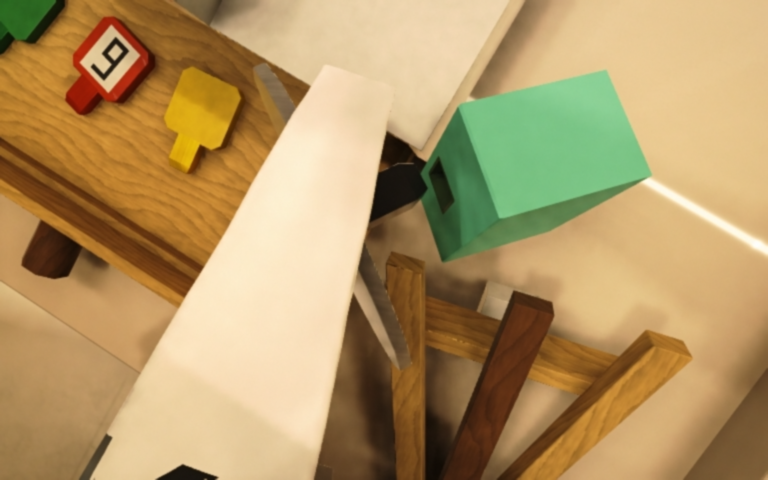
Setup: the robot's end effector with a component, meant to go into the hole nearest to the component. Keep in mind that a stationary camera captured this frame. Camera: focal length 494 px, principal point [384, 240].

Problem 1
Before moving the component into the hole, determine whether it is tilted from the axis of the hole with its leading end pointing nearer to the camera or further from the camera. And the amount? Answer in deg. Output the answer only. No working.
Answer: Nearer, 2°

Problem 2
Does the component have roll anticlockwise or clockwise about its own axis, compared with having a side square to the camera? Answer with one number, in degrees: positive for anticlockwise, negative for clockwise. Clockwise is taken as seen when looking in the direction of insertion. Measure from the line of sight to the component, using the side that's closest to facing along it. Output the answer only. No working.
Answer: 11

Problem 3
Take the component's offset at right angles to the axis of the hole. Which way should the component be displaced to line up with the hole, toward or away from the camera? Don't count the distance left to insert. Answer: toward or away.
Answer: away

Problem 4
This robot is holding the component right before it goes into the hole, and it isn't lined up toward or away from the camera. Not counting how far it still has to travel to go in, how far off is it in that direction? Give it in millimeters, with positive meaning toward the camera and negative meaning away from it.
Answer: +4.9 mm

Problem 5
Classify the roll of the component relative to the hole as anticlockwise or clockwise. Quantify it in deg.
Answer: Clockwise, 2°

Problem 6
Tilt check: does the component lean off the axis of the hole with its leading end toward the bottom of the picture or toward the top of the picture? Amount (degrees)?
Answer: Up, 11°

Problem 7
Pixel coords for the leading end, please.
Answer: [419, 179]

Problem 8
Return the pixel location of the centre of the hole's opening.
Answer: [440, 186]

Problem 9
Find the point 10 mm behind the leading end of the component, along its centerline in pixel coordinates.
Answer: [384, 196]

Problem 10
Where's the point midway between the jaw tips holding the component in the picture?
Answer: [349, 172]

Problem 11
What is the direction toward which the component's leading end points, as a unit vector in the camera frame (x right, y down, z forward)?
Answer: [0.89, -0.44, 0.14]

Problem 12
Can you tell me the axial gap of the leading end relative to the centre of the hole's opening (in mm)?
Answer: 6.6 mm

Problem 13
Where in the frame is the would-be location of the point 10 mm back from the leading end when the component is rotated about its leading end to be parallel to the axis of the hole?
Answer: [381, 189]

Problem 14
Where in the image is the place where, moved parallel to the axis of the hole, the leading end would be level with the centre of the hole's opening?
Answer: [444, 173]
